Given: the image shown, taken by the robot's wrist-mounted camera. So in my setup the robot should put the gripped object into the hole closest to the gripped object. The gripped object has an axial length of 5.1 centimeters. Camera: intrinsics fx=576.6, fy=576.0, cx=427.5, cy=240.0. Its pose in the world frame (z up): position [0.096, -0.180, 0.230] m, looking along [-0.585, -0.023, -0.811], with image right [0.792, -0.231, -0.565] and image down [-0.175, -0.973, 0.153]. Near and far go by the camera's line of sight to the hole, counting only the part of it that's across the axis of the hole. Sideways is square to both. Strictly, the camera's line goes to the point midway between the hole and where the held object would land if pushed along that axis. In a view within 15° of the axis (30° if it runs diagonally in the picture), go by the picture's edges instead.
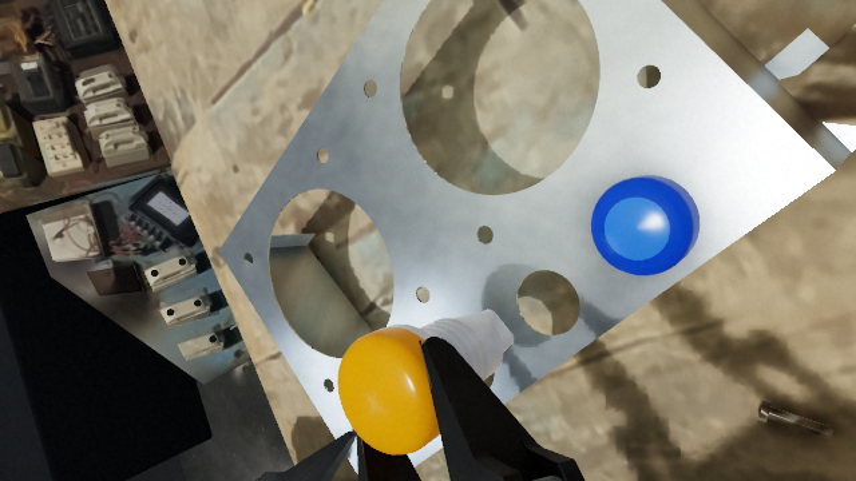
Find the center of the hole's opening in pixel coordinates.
(547, 303)
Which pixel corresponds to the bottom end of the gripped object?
(490, 336)
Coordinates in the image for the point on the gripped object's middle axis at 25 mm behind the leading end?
(440, 363)
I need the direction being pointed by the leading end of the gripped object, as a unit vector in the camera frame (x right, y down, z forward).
[0.58, -0.14, 0.80]
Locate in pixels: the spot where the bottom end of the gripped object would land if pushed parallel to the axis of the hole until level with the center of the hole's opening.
(535, 309)
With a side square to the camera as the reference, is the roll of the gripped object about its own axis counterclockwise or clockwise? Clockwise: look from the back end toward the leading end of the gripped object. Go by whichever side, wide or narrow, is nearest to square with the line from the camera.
Counterclockwise
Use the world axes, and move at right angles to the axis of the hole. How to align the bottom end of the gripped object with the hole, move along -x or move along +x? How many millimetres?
5 mm +x
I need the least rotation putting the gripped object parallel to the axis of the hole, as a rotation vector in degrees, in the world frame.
[1, 1, 0]
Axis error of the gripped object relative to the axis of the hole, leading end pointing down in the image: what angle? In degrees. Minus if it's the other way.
1
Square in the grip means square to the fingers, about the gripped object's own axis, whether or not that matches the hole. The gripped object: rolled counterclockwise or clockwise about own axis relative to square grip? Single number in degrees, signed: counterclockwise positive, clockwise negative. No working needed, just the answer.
-1
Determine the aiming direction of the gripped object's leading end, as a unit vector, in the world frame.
[0.01, -0.02, -1.00]
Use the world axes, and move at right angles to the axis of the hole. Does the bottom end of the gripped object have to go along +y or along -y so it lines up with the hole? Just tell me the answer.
+y
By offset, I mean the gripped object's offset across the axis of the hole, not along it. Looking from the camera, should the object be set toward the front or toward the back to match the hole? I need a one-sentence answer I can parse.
It should be set toward the front.
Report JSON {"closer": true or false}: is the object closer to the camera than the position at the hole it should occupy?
{"closer": false}
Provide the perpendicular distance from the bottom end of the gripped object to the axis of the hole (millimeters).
5
